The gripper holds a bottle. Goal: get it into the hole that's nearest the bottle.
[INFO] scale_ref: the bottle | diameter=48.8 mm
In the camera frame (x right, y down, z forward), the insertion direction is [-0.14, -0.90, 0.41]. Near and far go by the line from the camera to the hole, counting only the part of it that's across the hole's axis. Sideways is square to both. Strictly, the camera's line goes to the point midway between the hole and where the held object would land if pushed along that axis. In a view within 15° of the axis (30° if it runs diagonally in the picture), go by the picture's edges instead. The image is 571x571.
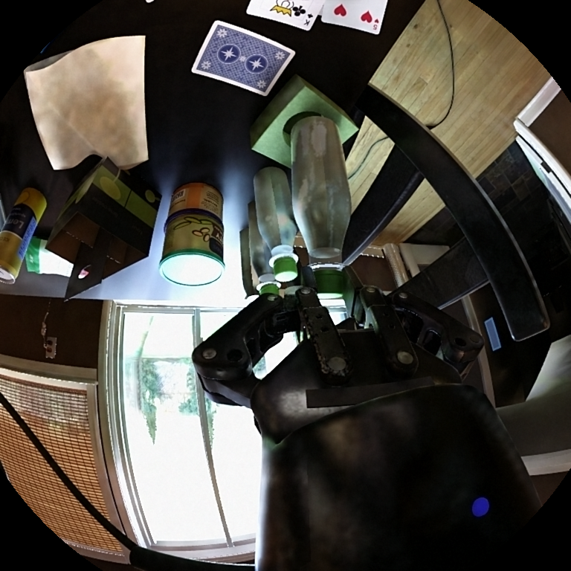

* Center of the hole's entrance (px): (306, 132)
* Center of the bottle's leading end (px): (315, 134)
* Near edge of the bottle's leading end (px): (306, 117)
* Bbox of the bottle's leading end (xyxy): [291, 116, 339, 149]
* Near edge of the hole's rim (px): (296, 113)
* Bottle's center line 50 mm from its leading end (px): (319, 170)
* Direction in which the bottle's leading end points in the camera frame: [0.00, -0.98, 0.20]
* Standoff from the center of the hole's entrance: 7 mm
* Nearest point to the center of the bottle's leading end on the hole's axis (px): (308, 135)
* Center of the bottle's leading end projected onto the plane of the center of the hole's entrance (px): (313, 130)
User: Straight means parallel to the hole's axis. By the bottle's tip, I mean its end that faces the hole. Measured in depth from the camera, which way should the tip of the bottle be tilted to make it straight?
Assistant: Away from the camera
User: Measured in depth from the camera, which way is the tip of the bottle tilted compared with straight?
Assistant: Toward the camera
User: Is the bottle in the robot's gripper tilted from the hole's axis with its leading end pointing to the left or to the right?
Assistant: Right
